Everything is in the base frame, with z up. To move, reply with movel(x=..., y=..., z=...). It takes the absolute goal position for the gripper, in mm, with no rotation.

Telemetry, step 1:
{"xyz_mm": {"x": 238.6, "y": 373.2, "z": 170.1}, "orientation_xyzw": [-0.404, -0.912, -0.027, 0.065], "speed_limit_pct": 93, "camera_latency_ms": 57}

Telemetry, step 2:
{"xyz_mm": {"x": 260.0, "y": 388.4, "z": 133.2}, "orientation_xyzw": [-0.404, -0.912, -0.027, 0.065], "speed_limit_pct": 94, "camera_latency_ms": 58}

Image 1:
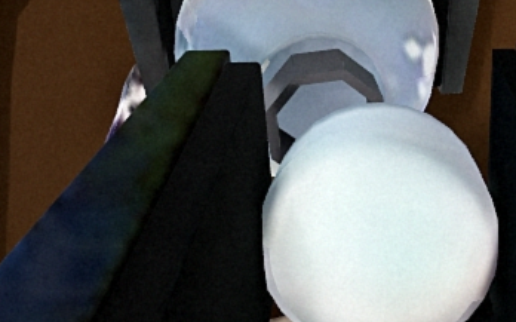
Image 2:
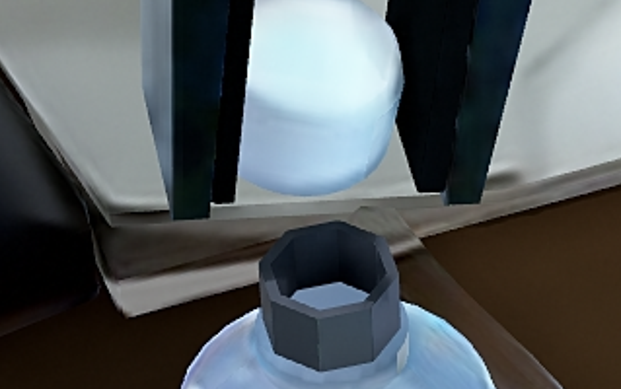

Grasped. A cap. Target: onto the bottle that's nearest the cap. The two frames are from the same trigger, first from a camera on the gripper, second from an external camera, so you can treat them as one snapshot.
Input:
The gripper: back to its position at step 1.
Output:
movel(x=238.6, y=373.2, z=170.1)

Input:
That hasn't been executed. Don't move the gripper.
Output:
movel(x=260.0, y=388.4, z=133.2)
